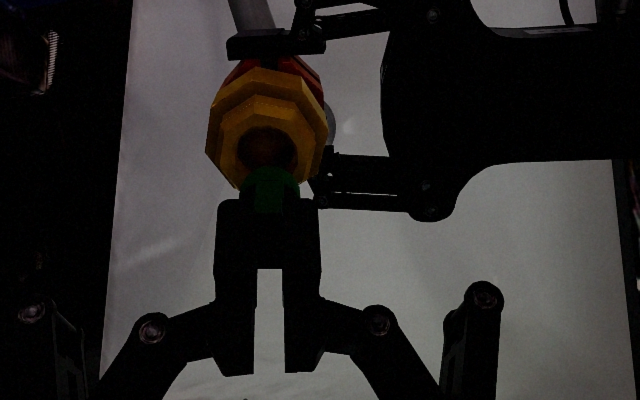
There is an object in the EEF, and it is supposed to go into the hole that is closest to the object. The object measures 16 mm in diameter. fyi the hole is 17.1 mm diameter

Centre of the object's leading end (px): [270, 189]
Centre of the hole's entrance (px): [264, 157]
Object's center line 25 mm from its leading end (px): [268, 237]
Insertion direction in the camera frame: [-0.06, -0.47, 0.88]
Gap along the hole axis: 8 mm
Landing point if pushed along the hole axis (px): [271, 177]
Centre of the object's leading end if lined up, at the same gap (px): [263, 168]
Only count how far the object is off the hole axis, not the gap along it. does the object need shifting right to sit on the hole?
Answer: no
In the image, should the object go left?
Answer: Yes
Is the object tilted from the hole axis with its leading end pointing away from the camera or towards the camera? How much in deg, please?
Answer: 0°
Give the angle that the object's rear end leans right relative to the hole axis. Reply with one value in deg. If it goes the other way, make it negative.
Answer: 1
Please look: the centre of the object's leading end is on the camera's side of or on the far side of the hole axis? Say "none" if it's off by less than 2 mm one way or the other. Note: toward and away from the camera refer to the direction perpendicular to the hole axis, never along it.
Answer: Far side
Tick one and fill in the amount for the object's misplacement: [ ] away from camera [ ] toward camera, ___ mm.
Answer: Away from camera, 6 mm
